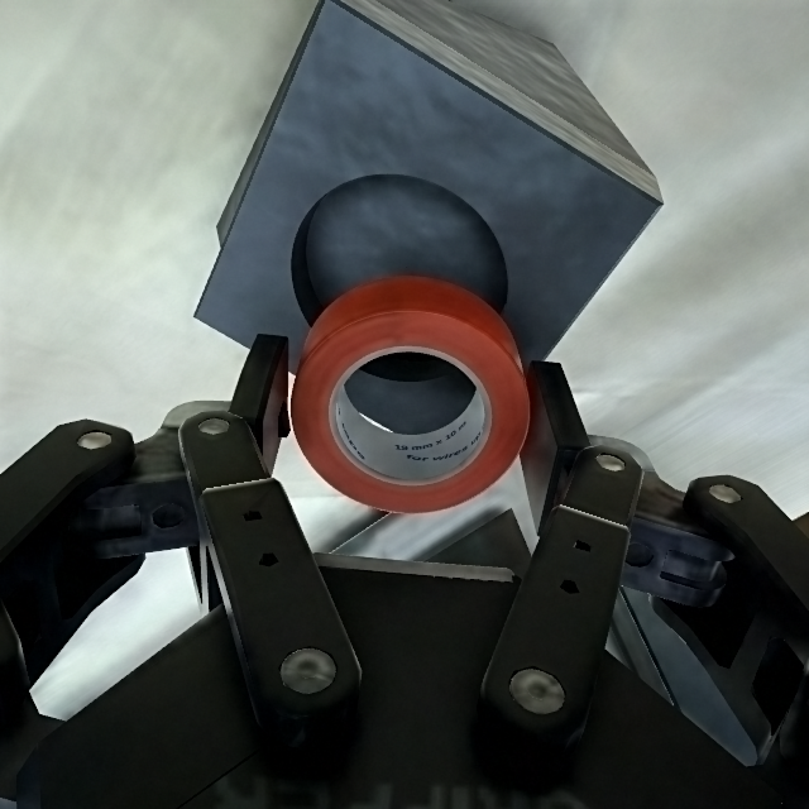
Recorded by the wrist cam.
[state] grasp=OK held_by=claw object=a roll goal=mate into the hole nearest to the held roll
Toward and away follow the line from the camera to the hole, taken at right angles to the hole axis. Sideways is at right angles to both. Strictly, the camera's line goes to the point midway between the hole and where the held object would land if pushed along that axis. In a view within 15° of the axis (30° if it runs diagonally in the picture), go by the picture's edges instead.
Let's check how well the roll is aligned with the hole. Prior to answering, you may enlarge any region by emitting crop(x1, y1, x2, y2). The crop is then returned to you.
crop(130, 90, 620, 580)
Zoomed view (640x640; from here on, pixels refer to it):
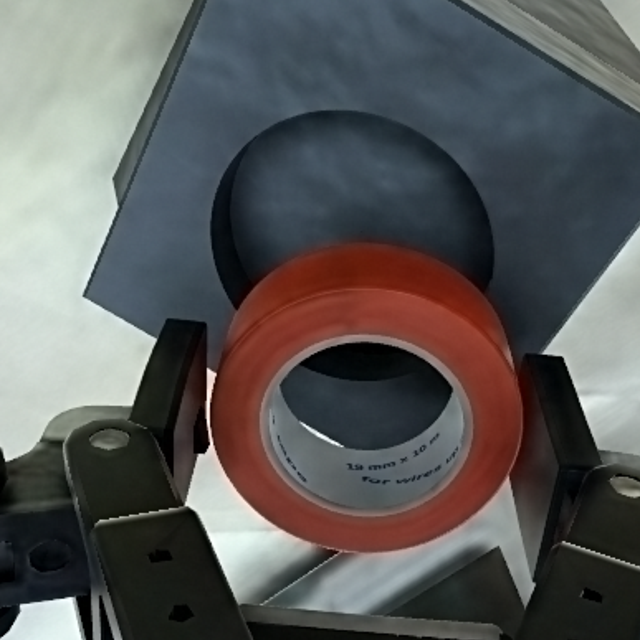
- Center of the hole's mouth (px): (348, 253)
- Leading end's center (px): (366, 374)
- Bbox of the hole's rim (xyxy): [211, 110, 493, 380]
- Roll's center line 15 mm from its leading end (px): (365, 414)

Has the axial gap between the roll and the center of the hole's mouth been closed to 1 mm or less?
No
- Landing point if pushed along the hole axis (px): (379, 344)

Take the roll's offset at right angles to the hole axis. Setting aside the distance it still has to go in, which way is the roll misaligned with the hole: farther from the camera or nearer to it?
Farther

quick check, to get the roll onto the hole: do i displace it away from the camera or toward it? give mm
toward the camera, 14.2 mm

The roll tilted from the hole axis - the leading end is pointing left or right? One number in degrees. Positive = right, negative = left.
-10

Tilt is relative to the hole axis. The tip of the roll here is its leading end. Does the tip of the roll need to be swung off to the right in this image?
Yes.

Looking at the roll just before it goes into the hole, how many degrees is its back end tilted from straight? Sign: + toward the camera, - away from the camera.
+6°

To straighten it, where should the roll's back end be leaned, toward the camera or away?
It should be leaned away from the camera.
